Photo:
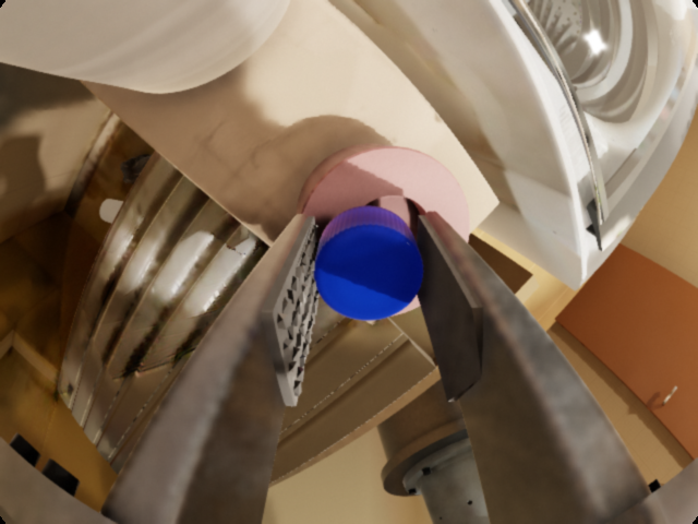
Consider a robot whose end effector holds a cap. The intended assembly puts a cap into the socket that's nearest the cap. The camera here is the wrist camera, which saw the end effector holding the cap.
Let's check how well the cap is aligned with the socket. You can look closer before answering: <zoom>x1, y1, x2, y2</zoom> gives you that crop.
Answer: <zoom>210, 90, 480, 360</zoom>
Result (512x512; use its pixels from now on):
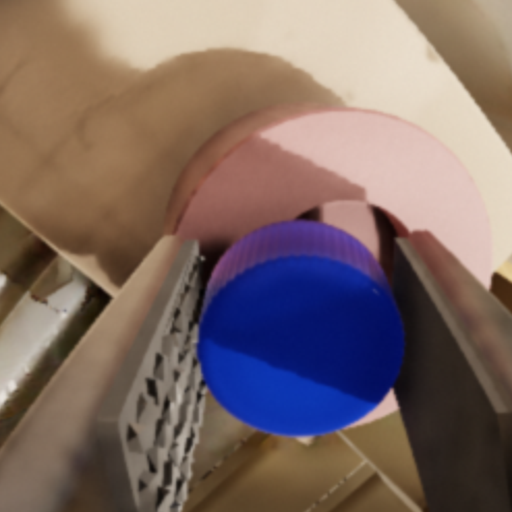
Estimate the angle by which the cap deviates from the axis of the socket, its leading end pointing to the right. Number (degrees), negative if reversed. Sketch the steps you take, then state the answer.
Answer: Leading end at x=297, y=307
10 mm back along its center line: x=299, y=335
If it were straight, that would be at x=312, y=331
The difference has a component of 12.4 px to the left
At about 6.31 px/mm, that's 12.4 / 6.31 = 2.0 mm
Its rear end leans asin(2.0 / 10) = 12° that way, so its leading end points to the right
=> +12
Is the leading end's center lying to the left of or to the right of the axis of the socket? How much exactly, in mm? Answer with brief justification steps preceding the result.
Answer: Leading end at x=297, y=307, socket at x=342, y=286
Gap along the axis ≈ 6.3 mm
Pushed straight in, it lands at x=290, y=294
Its miss has a component of 52.9 px to the left
Scale that way ≈ 5.33 px/mm
Offset = 52.9 / 5.33 = 9.9 mm
=> left, 9.9 mm
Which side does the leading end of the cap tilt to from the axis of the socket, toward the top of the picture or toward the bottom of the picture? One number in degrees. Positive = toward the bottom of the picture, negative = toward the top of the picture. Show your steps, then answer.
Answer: Leading end at x=297, y=307
10 mm back along its center line: x=299, y=335
If it were straight, that would be at x=312, y=331
The difference has a component of 4.1 px toward the bottom of the picture
At about 5.86 px/mm, that's 4.1 / 5.86 = 0.7 mm
Its rear end leans asin(0.7 / 10) = 4° that way, so its leading end points toward the top of the picture
=> -4
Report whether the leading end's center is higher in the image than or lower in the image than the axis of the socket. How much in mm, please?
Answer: lower, 1.0 mm
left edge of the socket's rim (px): x=256, y=291
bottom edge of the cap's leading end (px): x=295, y=383
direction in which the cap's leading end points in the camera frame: [0.03, -0.47, 0.88]
